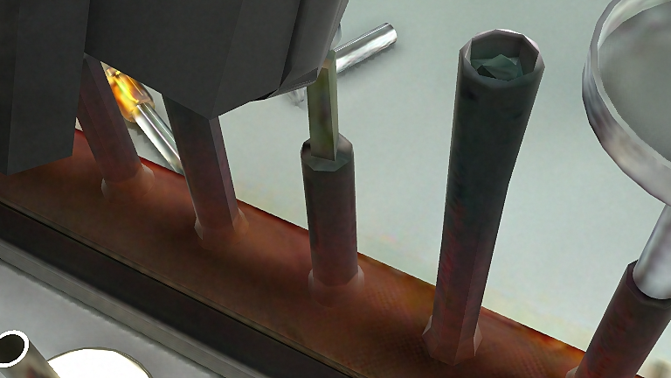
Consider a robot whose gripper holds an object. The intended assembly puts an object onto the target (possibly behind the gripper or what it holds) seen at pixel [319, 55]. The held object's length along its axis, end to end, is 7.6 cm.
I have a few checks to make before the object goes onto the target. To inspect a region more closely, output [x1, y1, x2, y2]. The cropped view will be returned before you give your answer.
[260, 0, 360, 100]
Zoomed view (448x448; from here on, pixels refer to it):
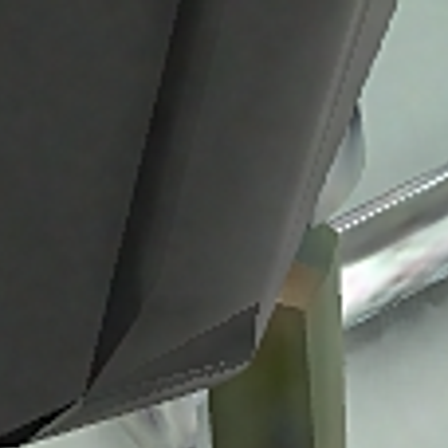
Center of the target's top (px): (268, 249)
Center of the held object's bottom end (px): (256, 158)
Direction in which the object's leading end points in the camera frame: [0.12, 0.50, 0.86]
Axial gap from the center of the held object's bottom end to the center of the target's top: 7.4 mm
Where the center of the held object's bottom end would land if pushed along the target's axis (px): (265, 256)
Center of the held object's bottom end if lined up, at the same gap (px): (259, 152)
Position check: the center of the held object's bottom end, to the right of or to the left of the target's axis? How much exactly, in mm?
Left, 0.2 mm
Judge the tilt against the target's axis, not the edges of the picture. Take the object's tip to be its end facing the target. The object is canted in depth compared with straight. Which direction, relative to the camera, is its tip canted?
Away from the camera
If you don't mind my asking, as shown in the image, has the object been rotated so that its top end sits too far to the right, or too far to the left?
Its top end sits 4° too far to the left.
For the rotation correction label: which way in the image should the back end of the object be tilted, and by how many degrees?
Right, 4°
